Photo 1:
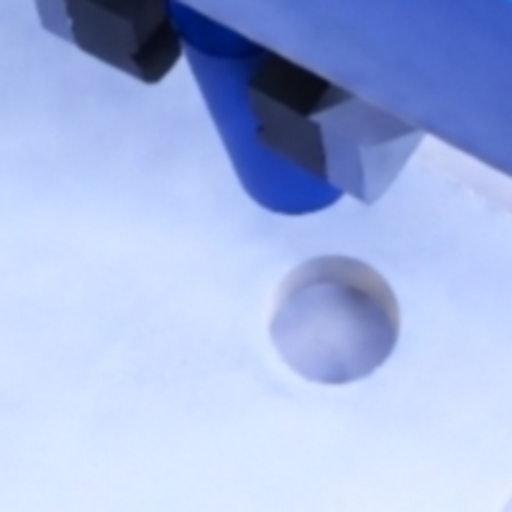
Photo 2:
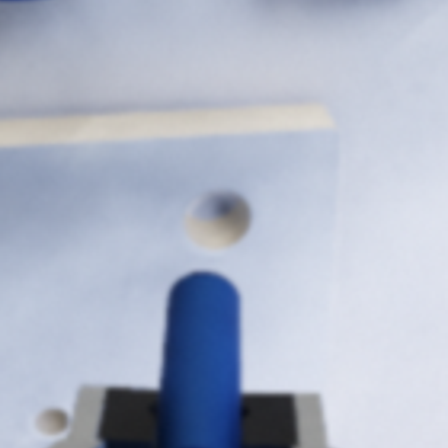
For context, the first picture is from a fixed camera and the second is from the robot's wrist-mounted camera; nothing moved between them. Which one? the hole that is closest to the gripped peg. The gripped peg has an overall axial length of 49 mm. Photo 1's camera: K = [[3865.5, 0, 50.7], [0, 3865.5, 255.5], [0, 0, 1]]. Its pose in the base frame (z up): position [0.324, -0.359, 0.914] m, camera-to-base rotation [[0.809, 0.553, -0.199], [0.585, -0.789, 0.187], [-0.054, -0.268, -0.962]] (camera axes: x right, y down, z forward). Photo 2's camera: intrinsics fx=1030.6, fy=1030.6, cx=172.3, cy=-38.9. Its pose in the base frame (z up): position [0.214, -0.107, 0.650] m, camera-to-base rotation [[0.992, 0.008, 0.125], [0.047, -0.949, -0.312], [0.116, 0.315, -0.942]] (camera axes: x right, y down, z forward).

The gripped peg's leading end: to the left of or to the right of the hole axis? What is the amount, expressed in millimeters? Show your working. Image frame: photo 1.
Leading end at x=298, y=156, hole at x=332, y=319
Gap along the axis ≈ 39.7 mm
Pushed straight in, it lands at x=296, y=244
Its miss has a component of 39.5 px to the left
Scale that way ≈ 7.68 px/mm
Offset = 39.5 / 7.68 = 5.1 mm
Answer: 5.1 mm left
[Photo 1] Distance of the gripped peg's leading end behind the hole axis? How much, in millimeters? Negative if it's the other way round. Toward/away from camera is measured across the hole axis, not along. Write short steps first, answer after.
Photo 1: leading end at x=298, y=156, hole at x=332, y=319
Photo 2: leading end at x=204, y=300, hole at x=217, y=220
Let g be the gap along the axis, d the offset away from photo 1's camera, and s the offset to the right in photo 1
s ≈ -5.1 mm
In photo 1 it looks 19.5 mm out along the axis: 0.25 g + 0.97 d + 0.02 s = 19.5
In photo 2 it looks 15.2 mm out along the axis: 0.56 g - 0.8 d - 0.22 s = 15.2
Solving: g = 39.5 mm, d = 10.0 mm
Answer: 10.0
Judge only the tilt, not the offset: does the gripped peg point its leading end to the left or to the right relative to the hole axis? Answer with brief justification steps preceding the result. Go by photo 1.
Leading end at x=298, y=156
30 mm back along its center line: x=261, y=59
If it were straight, that would be at x=300, y=78
The difference has a component of 40.4 px to the left
At about 8.81 px/mm, that's 40.4 / 8.81 = 4.6 mm
Its rear end leans asin(4.6 / 30) = 9° that way, so its leading end points to the right
Answer: right
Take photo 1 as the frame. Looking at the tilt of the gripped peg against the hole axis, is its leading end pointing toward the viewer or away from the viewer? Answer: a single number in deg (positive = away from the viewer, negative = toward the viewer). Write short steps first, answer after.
Leading end at x=298, y=156
30 mm back along its center line: x=261, y=59
If it were straight, that would be at x=300, y=78
The difference has a component of 18.7 px away from the viewer
At about 8.36 px/mm, that's 18.7 / 8.36 = 2.2 mm
Its rear end leans asin(2.2 / 30) = 4° that way, so its leading end points toward the viewer
Answer: -4
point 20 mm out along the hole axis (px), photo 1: x=335, y=279
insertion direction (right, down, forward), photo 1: [0.05, 0.27, 0.96]
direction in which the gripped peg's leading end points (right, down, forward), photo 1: [0.20, 0.34, 0.92]
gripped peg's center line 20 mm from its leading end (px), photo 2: x=201, y=366
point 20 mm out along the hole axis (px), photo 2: x=231, y=267
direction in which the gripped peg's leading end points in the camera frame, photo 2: [0.05, -0.33, 0.94]
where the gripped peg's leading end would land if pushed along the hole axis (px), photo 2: x=181, y=201
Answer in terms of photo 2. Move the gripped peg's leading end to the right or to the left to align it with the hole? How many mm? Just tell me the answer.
7.7 mm right
